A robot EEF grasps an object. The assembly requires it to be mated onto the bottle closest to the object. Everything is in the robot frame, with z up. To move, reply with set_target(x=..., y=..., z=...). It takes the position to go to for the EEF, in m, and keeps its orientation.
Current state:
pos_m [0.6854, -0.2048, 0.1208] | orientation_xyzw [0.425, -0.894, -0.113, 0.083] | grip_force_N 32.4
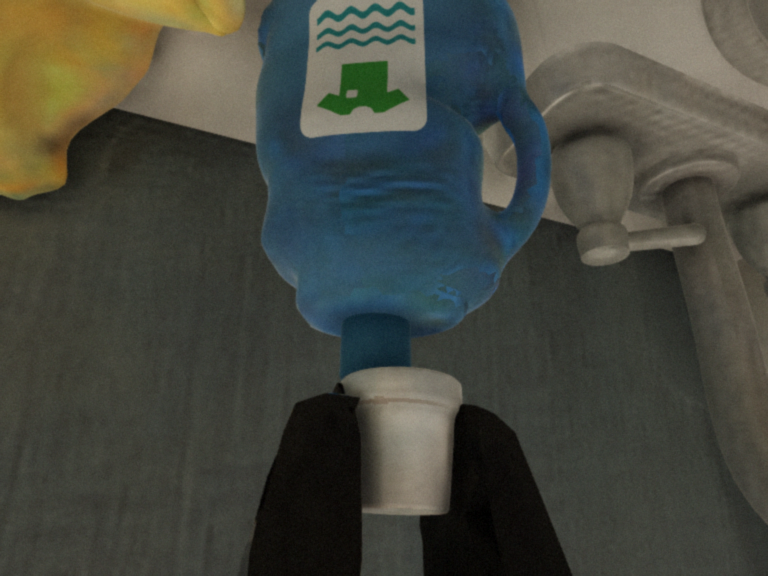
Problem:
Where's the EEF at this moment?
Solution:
[0.6854, -0.2048, 0.1208]
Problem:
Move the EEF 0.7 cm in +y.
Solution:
set_target(x=0.6854, y=-0.1978, z=0.1208)
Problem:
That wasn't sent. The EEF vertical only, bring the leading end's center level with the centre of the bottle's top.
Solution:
set_target(x=0.6854, y=-0.2048, z=0.1191)
